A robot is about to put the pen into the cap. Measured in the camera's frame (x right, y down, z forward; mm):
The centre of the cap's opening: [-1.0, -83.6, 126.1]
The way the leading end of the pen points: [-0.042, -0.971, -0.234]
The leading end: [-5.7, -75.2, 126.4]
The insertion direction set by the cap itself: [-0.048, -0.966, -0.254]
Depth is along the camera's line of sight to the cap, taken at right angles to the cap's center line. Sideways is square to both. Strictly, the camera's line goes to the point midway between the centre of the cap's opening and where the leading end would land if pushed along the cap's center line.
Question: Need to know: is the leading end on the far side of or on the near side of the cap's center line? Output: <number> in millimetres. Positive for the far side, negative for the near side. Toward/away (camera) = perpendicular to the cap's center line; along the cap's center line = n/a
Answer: -1.9

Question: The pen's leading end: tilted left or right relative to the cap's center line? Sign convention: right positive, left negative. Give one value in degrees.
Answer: 0

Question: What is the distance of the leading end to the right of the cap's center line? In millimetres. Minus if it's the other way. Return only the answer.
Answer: -5.1

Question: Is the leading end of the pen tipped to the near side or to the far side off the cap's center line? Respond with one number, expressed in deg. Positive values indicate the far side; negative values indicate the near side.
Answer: 1
